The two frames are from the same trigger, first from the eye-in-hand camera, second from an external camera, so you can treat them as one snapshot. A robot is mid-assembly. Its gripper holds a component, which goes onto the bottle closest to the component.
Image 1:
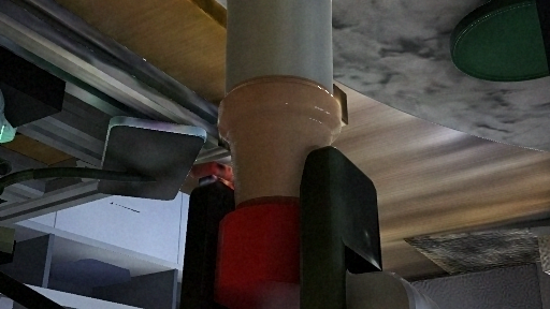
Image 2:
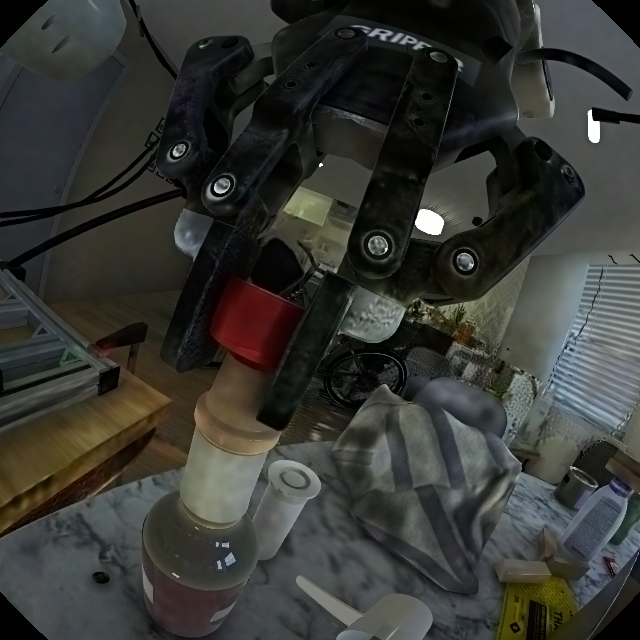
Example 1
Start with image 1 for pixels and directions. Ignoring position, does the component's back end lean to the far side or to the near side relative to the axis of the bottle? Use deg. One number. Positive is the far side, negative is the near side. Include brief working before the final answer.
If it were straight, the component would be seen about 73° from end-on
It's seen about 66° from end-on
Its back end leans 73 - 66 = 7° to the near side, so its leading end points to the far side
Final answer: -7
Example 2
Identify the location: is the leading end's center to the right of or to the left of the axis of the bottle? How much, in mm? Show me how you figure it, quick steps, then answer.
Leading end at (277, 229), bottle at (279, 210)
Gap along the axis ≈ 2.7 mm
Pushed straight on, it lands at (277, 216)
Its miss has a component of 1.9 px left
Scale that way ≈ 4.88 px/mm
Offset = 1.9 / 4.88 = 0.4 mm
Final answer: Left, 0.4 mm
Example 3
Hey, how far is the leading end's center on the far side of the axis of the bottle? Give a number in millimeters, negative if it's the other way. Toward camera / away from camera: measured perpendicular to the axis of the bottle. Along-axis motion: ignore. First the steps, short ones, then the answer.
Image 1: leading end at (277, 229), bottle at (279, 210)
Image 2: leading end at (251, 348), bottle at (259, 358)
Let g be the gap along the axis, d the offset away from image 1's camera, and s the offset to the right in image 1
s ≈ -0.4 mm
In image 1 it looks 3.8 mm out along the axis: 0.95 g + 0.32 d = 3.8
In image 2 it looks -3.0 mm across the axis (right is positive): -0.71 d + 0.71 s = -3.0
Solving: g = 2.7 mm, d = 3.8 mm
Final answer: 3.8
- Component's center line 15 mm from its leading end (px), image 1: (275, 300)
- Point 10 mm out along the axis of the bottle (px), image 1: (278, 259)
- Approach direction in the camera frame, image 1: [0.01, -0.92, 0.40]
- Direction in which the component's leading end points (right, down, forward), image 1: [0.03, -0.87, 0.50]
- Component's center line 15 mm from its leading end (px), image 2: (274, 295)
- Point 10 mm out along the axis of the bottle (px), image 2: (272, 324)
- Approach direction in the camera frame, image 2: [-0.37, 0.92, 0.13]
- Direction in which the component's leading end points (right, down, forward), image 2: [-0.42, 0.91, 0.03]
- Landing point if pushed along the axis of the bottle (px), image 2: (248, 357)
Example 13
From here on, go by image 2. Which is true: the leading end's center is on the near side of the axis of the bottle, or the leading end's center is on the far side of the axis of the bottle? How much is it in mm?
Near side, 2.4 mm
